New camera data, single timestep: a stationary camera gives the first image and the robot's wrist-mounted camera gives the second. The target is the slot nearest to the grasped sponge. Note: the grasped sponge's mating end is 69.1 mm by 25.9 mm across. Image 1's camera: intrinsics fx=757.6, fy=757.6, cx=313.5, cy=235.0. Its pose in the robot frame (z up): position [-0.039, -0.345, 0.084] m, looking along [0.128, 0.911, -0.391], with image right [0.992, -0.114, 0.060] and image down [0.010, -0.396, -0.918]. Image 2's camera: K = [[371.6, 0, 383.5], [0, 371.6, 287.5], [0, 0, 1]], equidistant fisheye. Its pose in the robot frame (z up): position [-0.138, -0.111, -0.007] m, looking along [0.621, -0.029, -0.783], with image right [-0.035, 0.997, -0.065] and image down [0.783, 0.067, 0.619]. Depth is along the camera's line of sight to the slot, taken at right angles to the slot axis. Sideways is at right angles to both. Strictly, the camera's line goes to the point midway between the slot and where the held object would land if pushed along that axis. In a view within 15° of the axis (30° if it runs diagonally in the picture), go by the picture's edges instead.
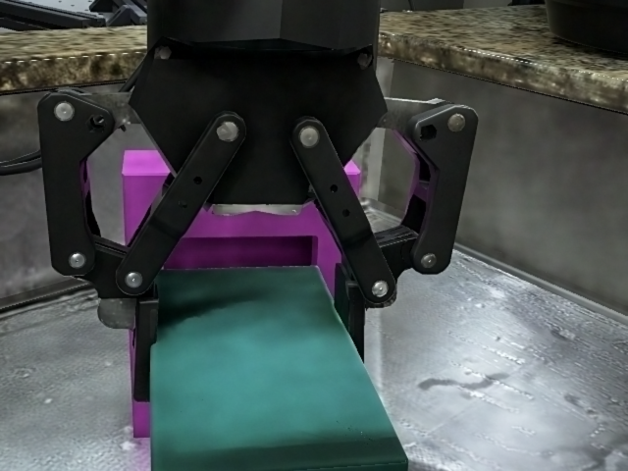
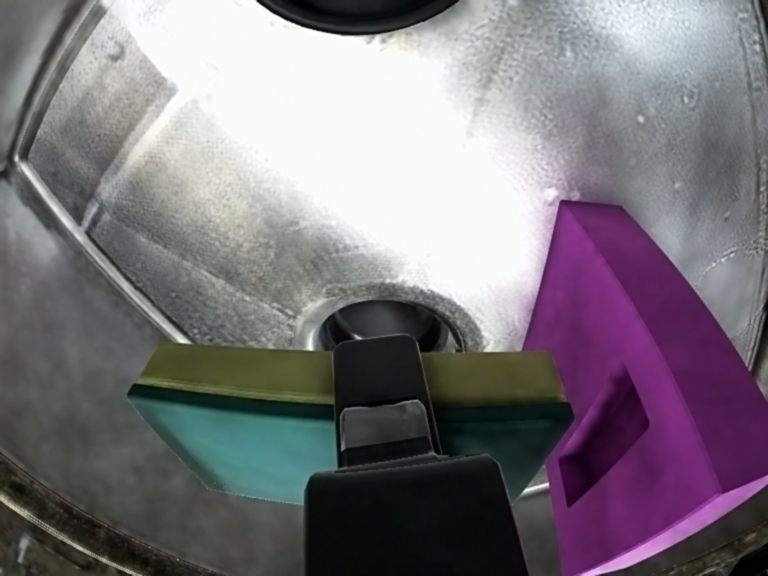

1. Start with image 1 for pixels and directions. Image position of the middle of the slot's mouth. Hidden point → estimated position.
(241, 263)
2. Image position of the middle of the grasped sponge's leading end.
(236, 293)
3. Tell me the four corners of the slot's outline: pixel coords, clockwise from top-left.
(162, 238), (319, 234), (315, 286), (163, 292)
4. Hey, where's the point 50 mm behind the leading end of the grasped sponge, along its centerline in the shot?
(249, 356)
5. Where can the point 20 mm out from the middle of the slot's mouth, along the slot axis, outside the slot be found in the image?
(246, 283)
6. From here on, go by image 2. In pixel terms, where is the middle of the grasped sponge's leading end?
(533, 441)
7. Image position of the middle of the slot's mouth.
(593, 445)
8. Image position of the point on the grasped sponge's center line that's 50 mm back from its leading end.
(385, 445)
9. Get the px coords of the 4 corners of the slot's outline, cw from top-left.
(621, 355), (650, 424), (567, 510), (557, 457)
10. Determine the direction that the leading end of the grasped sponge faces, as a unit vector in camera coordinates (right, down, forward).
[1.00, 0.00, -0.07]
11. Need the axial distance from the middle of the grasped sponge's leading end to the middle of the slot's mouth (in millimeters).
25 mm
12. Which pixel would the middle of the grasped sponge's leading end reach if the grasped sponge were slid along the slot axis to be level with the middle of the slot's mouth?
(597, 434)
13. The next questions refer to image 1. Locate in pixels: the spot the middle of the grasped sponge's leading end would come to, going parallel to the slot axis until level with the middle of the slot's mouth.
(231, 267)
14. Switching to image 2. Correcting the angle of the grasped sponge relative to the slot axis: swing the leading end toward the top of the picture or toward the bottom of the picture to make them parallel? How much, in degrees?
Down, 0.5°
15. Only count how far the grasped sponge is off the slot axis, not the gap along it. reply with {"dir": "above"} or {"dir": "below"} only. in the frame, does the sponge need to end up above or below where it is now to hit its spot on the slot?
{"dir": "below"}
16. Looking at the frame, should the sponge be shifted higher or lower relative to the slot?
Lower
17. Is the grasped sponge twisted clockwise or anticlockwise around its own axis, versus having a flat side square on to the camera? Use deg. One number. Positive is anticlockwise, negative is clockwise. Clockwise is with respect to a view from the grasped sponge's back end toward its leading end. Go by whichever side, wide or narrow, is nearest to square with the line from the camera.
27.9
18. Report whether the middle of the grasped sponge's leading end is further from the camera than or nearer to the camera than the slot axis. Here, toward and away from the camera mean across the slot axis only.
Nearer
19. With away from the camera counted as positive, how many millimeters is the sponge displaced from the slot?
-3 mm
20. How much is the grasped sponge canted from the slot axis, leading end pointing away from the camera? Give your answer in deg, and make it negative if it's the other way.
0.5
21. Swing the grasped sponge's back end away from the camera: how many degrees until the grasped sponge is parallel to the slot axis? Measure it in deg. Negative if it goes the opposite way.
0.5
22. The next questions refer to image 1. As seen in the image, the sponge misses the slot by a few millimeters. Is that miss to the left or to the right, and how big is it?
To the left, 5 mm
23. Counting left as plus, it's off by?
5 mm
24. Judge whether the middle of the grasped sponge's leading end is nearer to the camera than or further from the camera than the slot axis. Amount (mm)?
Further, 1 mm
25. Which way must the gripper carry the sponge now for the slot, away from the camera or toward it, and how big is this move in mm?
Toward the camera, 1 mm.
